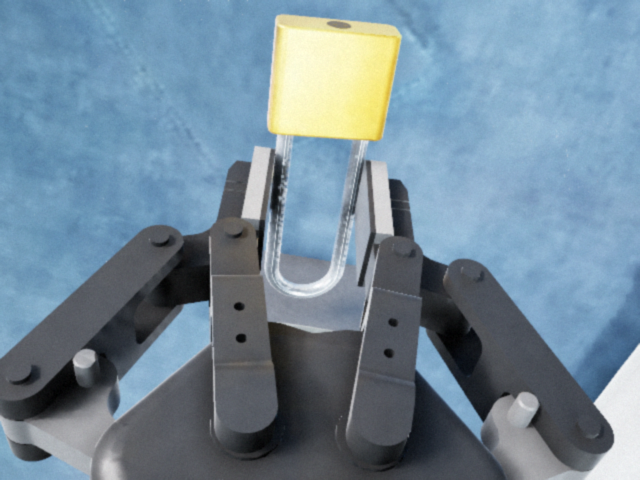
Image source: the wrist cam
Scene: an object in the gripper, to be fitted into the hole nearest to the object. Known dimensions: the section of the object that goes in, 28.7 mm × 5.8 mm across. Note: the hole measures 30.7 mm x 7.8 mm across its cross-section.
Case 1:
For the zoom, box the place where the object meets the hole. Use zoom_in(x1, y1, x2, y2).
zoom_in(110, 0, 480, 370)
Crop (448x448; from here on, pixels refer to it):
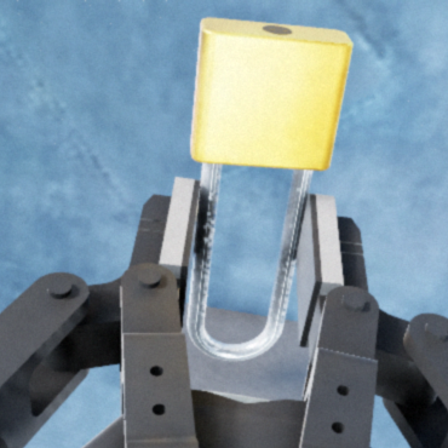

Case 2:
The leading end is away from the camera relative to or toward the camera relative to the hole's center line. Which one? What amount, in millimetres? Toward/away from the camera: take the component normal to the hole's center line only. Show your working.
Leading end at [230, 359], hole at [249, 406]
Gap along the axis ≈ 10.3 mm
Pushed straight in, it lands at [226, 384]
Its miss has a component of 17.8 px away from the camera
Scale that way ≈ 2.18 px/mm
Offset = 17.8 / 2.18 = 8.2 mm
=> away, 8.2 mm

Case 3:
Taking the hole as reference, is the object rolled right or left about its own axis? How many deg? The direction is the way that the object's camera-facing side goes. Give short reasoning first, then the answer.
Across its leading end, its midline runs from [210, 358] to [250, 359]
Matched to the hole, that would run from [210, 356] to [250, 362]
So it's rolled about 11° right
=> right, 11 degrees

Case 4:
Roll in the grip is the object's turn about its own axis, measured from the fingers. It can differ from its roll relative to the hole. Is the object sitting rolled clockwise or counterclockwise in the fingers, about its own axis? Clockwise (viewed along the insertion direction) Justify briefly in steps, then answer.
Across its leading end, its midline runs from [210, 358] to [250, 359]
Square in the fingers, that would run from [210, 357] to [250, 361]
So it's rolled about 6° counterclockwise
=> counterclockwise

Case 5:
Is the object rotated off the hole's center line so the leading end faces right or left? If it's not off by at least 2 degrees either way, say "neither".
neither

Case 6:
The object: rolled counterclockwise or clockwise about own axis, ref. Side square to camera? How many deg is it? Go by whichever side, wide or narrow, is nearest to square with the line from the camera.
counterclockwise, 9 degrees
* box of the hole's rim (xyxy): [199, 392, 299, 421]
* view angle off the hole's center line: 48 degrees
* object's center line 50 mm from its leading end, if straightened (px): [252, 215]
